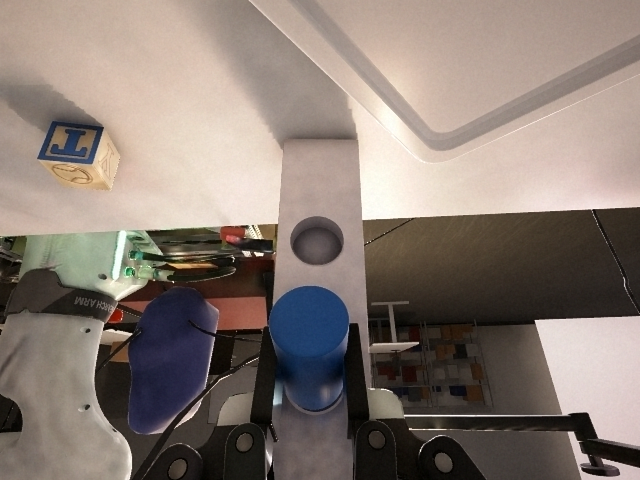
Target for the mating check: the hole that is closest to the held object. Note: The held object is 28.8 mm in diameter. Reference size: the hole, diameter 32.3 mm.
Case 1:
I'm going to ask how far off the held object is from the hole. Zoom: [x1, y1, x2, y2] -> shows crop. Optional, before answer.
[210, 290, 400, 480]
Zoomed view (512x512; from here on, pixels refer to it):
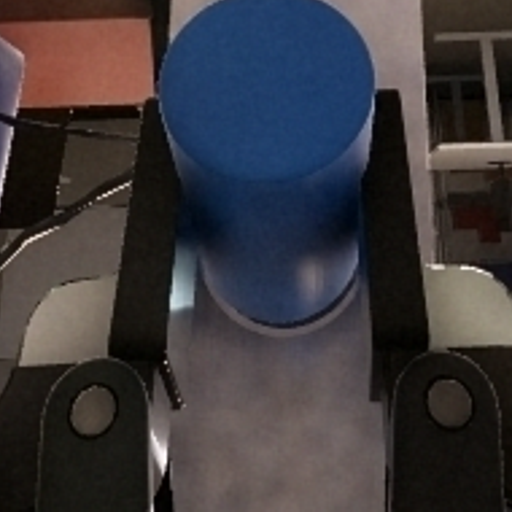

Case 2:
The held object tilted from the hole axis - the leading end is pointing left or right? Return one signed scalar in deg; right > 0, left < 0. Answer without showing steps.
+1

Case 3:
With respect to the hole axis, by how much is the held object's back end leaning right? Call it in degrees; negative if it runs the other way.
-1
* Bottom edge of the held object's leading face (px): (278, 325)
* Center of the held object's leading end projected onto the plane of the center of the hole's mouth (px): (280, 237)

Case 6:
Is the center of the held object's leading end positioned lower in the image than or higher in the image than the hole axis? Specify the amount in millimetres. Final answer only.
0 mm

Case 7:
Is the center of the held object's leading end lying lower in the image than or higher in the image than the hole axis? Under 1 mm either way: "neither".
neither
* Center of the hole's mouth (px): (283, 238)
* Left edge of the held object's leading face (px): (200, 238)
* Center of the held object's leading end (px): (280, 237)
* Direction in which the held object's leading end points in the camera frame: [0.02, 0.69, 0.72]

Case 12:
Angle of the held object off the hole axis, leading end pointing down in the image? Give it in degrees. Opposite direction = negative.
+20

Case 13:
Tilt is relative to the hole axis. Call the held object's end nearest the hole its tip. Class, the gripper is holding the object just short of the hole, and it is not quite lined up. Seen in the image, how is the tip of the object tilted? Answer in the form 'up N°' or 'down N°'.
down 20°

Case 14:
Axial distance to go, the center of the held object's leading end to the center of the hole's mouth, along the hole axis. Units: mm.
Can't tell exactly from nearly end-on: probably 0 to 9 mm. A look from the side would settle it.
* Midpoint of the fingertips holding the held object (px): (274, 126)
